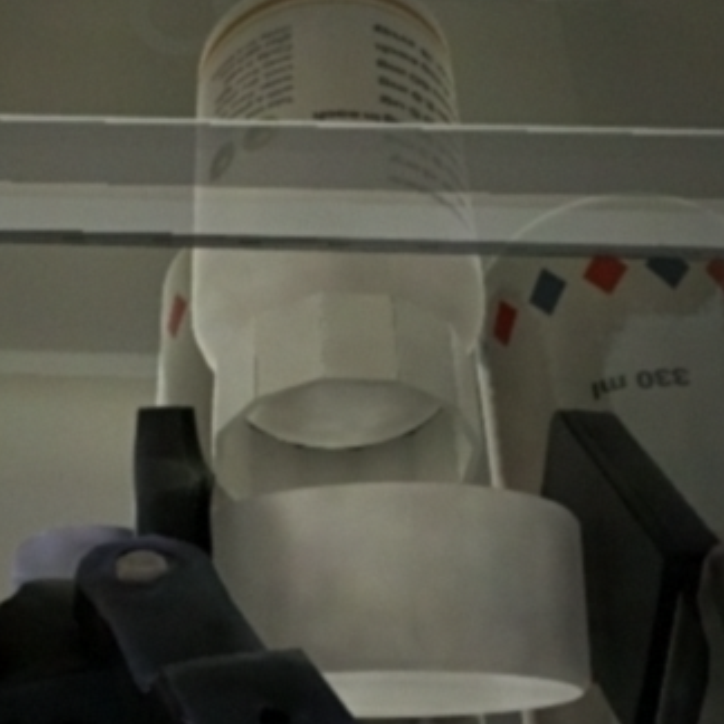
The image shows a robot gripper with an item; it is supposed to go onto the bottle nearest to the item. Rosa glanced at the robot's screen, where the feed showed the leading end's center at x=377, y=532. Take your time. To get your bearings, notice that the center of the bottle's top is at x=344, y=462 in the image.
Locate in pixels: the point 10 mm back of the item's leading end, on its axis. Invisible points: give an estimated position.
x=381, y=619

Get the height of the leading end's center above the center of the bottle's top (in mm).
28.3 mm

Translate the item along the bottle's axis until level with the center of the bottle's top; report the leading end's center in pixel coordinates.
x=366, y=343

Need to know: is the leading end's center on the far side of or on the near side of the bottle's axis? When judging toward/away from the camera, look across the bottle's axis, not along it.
near side

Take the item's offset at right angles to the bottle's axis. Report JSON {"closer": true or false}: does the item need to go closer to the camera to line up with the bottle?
{"closer": false}

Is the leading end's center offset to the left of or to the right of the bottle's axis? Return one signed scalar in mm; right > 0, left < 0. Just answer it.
+3.6

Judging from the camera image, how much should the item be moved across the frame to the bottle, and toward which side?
3.6 mm toward the left

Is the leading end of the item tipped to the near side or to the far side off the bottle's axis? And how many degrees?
near side, 19°
